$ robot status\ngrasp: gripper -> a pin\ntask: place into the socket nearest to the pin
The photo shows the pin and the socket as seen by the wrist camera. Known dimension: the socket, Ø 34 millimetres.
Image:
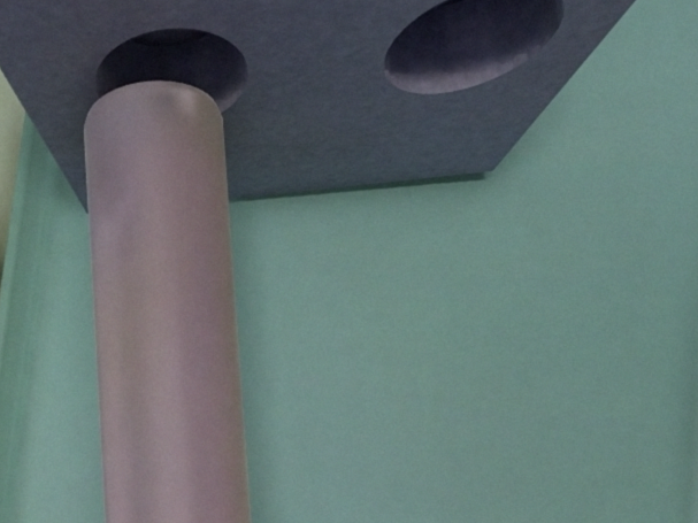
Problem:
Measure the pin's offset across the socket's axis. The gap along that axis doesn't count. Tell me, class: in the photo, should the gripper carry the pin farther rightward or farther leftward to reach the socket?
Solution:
It should carry it farther rightward.

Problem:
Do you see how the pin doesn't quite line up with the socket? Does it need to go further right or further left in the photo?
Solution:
It needs to go further right.

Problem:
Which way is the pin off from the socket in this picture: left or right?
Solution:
left
